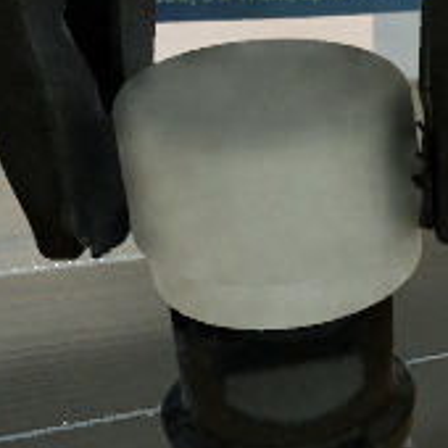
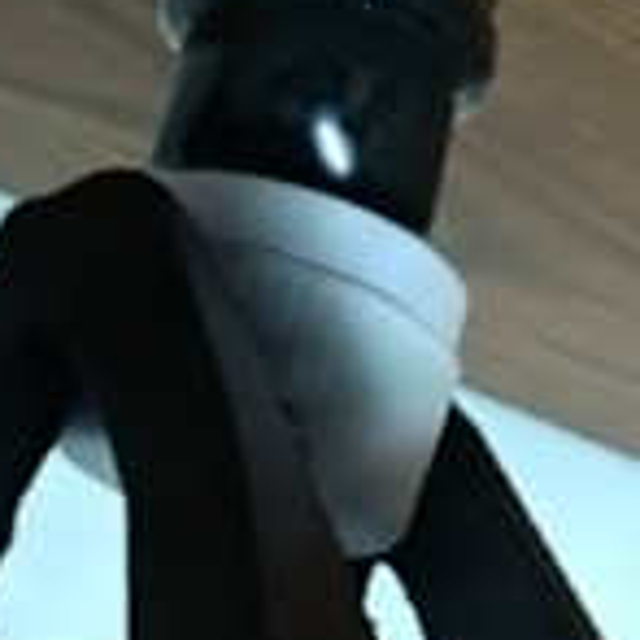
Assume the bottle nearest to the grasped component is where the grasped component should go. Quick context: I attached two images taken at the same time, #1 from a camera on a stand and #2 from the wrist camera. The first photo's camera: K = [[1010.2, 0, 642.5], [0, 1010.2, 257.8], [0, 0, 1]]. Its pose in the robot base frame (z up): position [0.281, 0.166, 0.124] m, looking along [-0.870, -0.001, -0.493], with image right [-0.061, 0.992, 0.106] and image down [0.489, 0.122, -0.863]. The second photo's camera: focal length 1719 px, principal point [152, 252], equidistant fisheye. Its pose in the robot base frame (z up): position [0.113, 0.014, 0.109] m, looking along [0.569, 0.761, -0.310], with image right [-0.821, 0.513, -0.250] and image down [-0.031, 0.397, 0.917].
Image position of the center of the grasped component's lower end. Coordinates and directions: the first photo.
[292, 257]
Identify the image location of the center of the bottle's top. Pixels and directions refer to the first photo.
[284, 290]
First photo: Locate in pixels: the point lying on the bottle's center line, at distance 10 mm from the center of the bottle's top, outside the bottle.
[278, 212]
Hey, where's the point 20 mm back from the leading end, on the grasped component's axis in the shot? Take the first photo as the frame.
[266, 93]
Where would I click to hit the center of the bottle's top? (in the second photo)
[286, 211]
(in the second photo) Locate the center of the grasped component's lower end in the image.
[296, 254]
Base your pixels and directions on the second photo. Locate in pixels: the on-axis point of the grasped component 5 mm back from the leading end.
[278, 309]
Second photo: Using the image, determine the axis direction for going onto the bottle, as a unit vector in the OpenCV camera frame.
[0.25, -0.92, 0.31]
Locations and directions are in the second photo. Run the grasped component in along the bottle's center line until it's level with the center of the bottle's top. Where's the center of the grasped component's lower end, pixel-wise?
[306, 214]
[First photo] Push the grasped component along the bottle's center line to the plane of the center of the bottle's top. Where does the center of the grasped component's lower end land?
[294, 283]
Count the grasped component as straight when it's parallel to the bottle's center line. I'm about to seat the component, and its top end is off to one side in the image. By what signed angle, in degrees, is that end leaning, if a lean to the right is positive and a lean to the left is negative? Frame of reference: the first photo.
-4°
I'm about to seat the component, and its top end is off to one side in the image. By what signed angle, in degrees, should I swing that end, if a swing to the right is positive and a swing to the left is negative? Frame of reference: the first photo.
4°
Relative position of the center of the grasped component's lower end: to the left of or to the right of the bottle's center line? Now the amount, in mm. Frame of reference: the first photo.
right, 1 mm
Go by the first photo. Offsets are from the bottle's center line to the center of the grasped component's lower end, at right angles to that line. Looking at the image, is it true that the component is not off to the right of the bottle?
No
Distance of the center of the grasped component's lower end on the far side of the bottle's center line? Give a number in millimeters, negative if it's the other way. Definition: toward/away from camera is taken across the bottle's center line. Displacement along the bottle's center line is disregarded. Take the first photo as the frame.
+1
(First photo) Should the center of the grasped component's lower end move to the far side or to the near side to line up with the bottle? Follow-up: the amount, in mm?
near side, 1 mm
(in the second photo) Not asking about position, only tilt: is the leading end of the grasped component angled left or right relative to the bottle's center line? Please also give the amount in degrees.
right, 4 deg
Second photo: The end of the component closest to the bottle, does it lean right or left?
It leans right.
